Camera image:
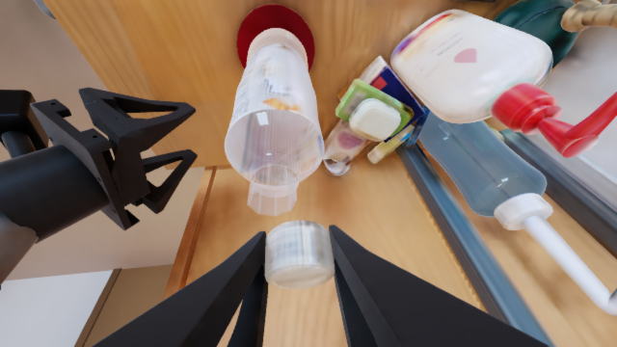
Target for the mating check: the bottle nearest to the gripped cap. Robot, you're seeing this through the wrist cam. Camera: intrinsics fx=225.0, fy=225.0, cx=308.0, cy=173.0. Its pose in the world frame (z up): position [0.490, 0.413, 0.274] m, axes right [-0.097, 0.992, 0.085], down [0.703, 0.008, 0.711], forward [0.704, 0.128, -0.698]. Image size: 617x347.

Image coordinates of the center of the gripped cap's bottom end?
(298, 235)

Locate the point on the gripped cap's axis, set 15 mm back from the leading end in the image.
(300, 267)

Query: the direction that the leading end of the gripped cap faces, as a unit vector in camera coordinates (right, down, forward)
[-0.09, -0.71, 0.70]

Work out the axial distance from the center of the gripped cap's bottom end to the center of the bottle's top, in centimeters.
1.5 cm

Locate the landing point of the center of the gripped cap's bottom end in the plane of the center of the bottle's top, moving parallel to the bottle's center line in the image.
(296, 209)

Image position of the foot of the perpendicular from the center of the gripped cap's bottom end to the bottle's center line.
(271, 229)

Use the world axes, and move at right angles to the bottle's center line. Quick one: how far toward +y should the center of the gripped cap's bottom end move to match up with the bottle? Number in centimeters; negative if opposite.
-1.2

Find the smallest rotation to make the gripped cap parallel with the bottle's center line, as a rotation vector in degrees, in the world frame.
[0, 0, 0]

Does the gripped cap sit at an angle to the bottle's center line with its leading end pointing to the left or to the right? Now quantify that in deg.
0°

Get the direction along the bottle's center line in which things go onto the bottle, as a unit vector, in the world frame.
[0.00, 0.00, -1.00]

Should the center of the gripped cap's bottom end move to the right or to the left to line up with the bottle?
left

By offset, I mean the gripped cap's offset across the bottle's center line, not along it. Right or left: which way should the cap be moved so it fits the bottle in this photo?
left

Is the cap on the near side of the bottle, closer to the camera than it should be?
No

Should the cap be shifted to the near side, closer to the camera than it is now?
Yes
